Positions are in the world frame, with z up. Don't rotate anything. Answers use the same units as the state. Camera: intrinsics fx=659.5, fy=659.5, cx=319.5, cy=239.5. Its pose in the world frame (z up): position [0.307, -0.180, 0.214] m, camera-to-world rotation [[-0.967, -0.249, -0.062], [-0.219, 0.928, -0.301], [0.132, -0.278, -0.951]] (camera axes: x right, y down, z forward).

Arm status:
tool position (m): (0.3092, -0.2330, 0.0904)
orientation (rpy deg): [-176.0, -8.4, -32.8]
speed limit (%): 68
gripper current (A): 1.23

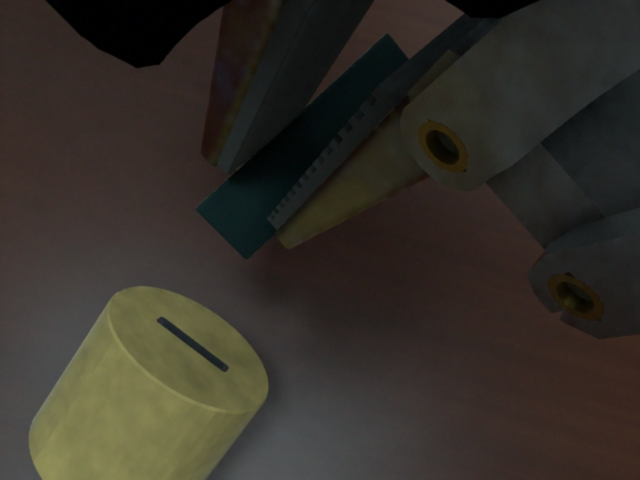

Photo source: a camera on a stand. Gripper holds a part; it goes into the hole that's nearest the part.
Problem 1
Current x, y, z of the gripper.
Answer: (0.3092, -0.2330, 0.0904)
